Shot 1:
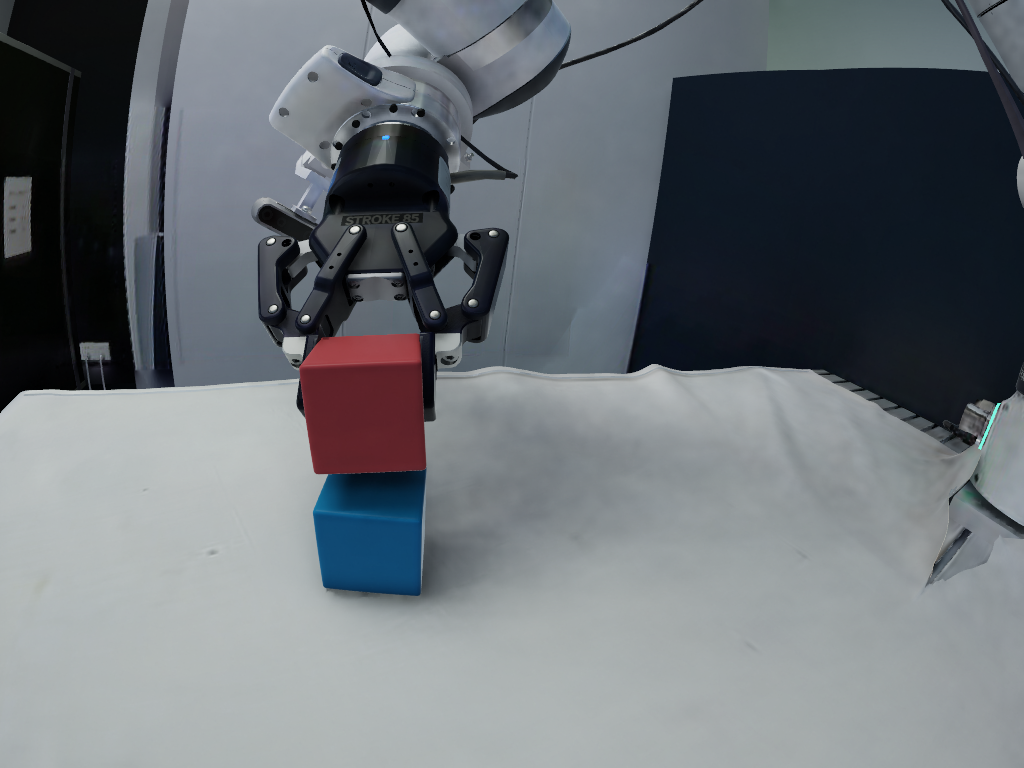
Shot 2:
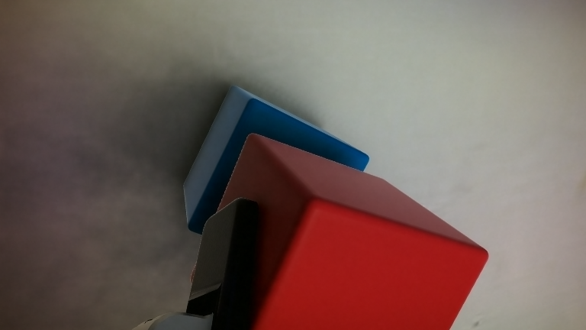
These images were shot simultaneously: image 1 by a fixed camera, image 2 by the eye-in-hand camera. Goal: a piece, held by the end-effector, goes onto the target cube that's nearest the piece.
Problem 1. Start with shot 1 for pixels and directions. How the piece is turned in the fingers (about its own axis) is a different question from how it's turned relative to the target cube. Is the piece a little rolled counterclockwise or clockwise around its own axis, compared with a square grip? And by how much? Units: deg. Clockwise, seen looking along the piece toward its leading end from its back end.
counterclockwise, 5°
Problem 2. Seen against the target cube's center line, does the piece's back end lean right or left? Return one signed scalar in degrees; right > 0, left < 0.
-5
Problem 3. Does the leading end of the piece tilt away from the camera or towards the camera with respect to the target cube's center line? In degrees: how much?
towards, 2°
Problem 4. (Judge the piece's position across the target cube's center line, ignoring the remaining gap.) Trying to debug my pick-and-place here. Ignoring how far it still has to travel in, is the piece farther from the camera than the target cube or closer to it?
Farther
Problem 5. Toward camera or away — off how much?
5.4 mm away from the camera.
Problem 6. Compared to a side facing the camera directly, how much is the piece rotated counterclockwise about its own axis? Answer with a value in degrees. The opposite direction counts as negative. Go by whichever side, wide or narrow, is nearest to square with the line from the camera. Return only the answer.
-7
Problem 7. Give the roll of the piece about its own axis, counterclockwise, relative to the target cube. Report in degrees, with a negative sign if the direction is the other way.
5
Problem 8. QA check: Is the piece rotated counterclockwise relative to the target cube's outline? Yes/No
Yes
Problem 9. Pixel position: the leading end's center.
(373, 448)
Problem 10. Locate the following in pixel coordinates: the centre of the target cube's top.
(373, 485)
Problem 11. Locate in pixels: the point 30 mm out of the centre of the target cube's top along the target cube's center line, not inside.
(372, 430)
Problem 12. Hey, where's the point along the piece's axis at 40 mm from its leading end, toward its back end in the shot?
(366, 368)
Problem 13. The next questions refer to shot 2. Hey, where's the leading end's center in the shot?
(290, 226)
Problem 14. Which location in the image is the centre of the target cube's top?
(282, 193)
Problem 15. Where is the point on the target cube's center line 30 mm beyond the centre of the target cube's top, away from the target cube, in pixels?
(308, 226)
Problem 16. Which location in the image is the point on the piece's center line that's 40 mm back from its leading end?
(344, 302)
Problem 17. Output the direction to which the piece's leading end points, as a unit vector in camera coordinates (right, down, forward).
[-0.33, -0.32, 0.89]
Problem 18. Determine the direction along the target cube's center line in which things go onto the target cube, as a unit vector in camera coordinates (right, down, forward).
[-0.26, -0.26, 0.93]
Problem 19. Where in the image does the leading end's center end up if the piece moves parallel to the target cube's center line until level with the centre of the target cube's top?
(277, 207)
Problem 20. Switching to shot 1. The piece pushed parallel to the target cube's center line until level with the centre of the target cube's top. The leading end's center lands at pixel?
(373, 479)
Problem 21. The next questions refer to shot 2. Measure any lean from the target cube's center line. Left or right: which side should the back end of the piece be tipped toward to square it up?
Left
